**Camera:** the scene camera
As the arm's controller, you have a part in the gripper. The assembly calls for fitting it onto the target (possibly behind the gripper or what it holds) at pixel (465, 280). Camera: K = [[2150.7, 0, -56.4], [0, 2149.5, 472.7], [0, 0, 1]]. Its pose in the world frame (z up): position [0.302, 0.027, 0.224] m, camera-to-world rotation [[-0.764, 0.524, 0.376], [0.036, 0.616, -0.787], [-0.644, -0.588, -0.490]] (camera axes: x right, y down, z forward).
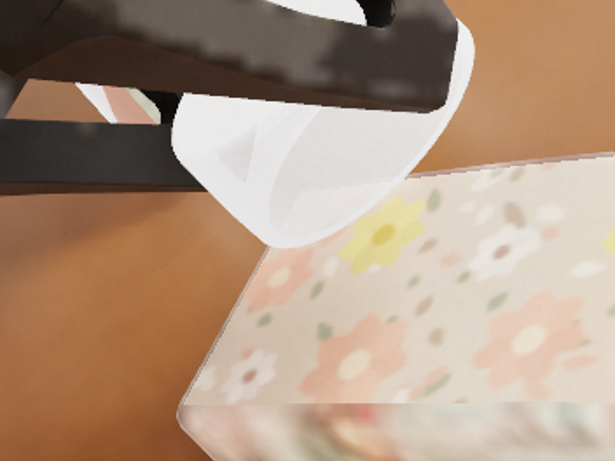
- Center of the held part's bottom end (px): [362, 135]
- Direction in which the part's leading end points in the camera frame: [0.74, 0.57, 0.36]
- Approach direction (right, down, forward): [0.64, 0.59, 0.49]
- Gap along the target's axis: 32.0 mm
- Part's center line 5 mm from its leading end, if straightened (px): [344, 113]
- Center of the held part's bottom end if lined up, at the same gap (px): [354, 147]
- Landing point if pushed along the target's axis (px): [472, 268]

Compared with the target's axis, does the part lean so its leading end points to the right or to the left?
Right

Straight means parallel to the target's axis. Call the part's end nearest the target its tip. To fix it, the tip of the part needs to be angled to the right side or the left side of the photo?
It needs to be angled to the left side.

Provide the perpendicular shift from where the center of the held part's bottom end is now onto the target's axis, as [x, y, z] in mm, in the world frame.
[1.8, 1.7, 0.0]

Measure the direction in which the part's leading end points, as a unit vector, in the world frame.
[-0.13, 0.09, -0.99]

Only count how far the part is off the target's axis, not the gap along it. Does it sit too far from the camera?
Yes.

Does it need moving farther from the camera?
No.

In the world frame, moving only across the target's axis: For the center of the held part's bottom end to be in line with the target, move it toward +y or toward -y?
+y

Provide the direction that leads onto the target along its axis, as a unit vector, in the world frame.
[0.00, 0.00, -1.00]

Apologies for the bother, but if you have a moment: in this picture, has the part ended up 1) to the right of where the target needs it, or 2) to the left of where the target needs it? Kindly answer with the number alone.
1

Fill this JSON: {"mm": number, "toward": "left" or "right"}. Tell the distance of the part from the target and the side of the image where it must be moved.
{"mm": 2.0, "toward": "left"}

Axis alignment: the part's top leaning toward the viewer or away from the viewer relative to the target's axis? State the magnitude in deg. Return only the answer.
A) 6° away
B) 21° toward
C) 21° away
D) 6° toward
A

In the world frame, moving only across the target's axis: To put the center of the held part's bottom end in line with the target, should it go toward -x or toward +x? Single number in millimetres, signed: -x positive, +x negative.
-1.8
